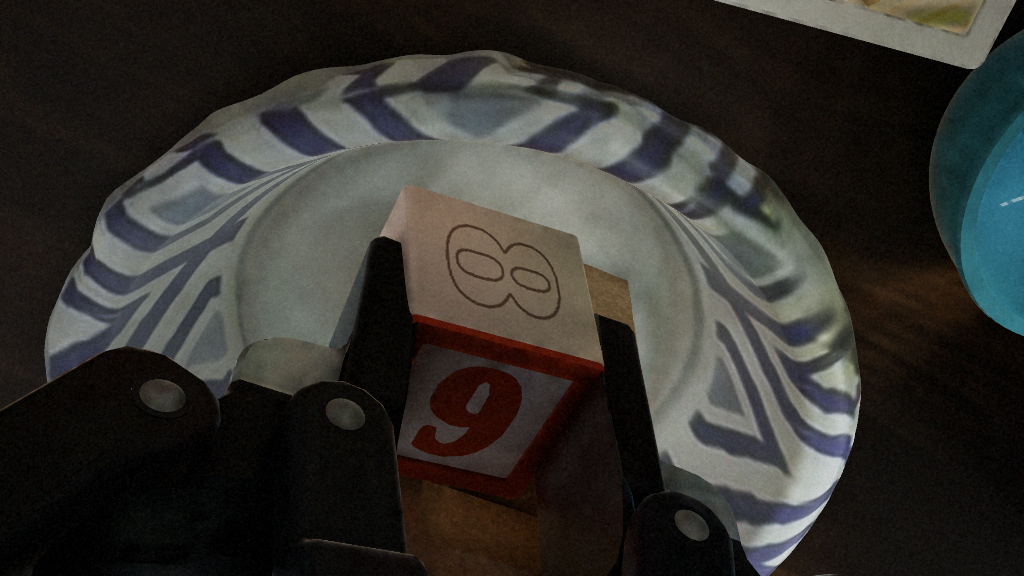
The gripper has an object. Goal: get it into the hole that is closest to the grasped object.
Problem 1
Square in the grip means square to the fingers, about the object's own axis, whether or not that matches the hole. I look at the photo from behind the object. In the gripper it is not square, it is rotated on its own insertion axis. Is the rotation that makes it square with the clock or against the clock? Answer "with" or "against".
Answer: with
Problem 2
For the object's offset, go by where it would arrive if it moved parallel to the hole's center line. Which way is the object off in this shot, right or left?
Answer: It's off to the left.
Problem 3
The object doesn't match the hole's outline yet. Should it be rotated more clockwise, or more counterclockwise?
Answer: It should be rotated more clockwise.
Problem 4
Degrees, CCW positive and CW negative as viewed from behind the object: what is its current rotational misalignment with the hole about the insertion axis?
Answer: 8°
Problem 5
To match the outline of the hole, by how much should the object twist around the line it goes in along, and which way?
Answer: Clockwise, 8°.
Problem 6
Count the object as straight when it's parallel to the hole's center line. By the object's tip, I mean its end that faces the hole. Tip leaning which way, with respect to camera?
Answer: Away from the camera.
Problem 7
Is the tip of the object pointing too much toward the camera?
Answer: No
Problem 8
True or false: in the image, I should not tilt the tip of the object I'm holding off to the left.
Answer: True
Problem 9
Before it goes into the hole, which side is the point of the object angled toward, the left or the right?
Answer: It's angled toward the left.
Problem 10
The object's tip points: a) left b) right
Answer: a
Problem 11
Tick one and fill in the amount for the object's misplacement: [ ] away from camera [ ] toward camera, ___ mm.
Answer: Away from camera, 1.4 mm
